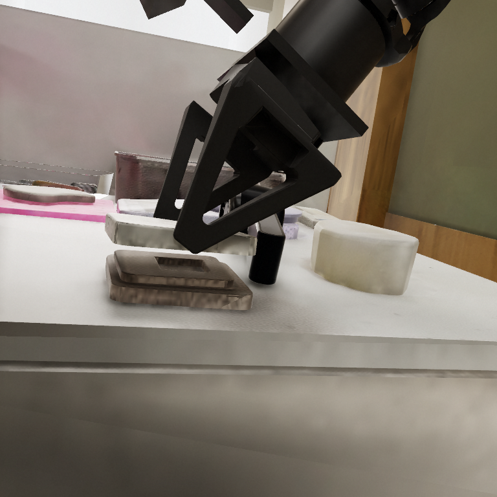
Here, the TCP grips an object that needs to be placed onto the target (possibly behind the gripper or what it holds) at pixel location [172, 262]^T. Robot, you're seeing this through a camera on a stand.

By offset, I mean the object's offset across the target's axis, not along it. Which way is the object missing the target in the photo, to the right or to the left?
It's missing it to the right.
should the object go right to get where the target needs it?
no
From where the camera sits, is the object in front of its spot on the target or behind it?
in front
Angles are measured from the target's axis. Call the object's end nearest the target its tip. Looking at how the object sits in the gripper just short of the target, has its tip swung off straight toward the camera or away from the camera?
Its tip has swung 4° toward the camera.
